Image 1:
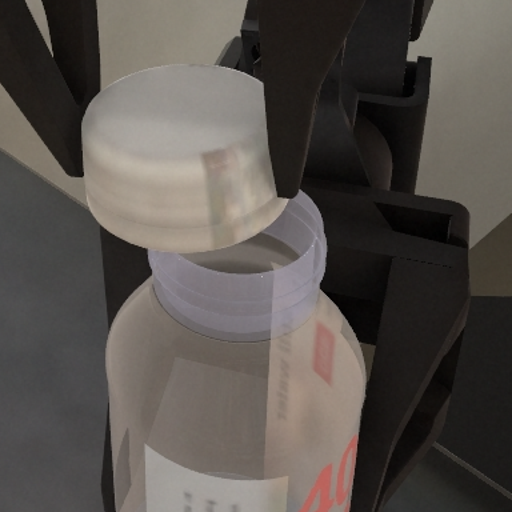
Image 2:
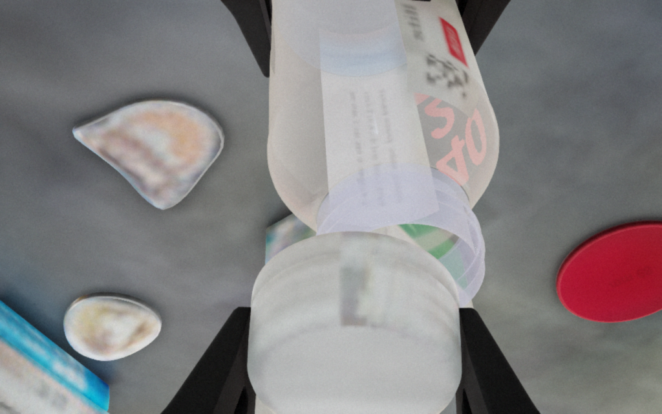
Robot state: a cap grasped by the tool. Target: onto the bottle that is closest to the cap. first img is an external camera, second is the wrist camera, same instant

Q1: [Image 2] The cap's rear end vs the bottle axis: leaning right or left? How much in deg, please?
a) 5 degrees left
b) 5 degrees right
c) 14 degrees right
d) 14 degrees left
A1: a
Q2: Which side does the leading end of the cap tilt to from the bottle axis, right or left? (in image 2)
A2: Right
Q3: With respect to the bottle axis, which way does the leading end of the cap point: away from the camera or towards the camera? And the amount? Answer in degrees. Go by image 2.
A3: Away, 1 degree
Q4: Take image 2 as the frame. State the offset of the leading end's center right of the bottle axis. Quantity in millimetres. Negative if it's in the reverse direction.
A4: -10.2
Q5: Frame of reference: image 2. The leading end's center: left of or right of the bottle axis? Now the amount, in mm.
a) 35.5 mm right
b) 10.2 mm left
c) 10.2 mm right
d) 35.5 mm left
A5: b
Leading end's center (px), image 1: [186, 190]
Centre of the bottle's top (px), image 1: [235, 217]
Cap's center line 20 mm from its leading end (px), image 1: [178, 109]
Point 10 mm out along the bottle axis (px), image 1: [236, 179]
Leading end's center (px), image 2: [355, 301]
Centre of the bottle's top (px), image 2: [402, 280]
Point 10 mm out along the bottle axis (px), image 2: [408, 318]
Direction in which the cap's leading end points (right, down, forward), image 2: [0.04, -0.67, 0.74]
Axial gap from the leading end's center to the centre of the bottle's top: 5.0 mm
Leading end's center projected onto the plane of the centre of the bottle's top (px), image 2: [353, 282]
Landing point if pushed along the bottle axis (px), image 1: [187, 209]
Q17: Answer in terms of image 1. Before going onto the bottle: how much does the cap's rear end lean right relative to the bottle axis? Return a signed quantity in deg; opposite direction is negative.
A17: -4
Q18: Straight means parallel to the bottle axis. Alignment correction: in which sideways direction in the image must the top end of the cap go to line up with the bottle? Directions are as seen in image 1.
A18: Right
